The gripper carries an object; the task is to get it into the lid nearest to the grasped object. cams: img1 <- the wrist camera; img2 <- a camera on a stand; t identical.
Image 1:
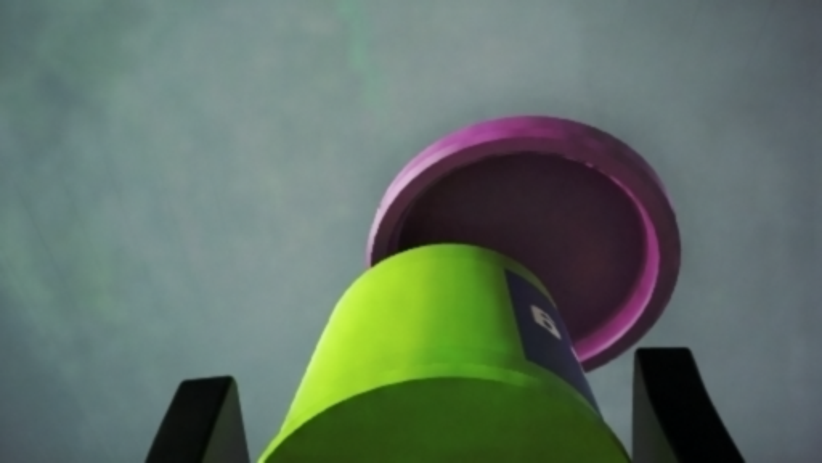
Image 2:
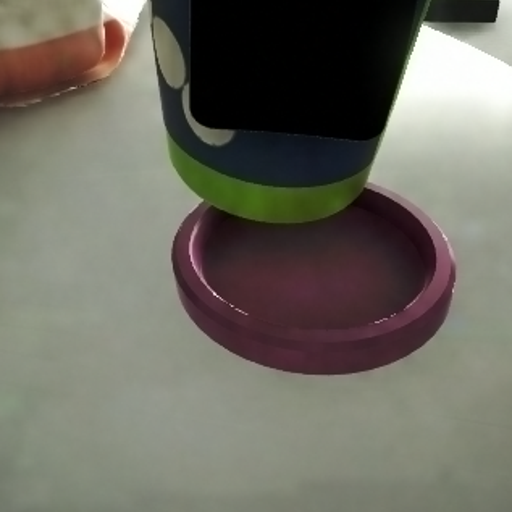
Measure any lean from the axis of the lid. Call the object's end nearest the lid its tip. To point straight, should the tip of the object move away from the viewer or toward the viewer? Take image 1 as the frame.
toward
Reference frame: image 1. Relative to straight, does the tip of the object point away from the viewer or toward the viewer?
away
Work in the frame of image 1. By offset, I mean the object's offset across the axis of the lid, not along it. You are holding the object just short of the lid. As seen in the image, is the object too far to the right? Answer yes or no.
No
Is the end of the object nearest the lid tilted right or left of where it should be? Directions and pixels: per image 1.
left
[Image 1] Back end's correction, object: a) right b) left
b
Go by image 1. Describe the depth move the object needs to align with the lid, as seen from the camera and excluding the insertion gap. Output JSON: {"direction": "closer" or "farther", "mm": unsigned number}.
{"direction": "closer", "mm": 9}
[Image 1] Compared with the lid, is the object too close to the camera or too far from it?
Too far
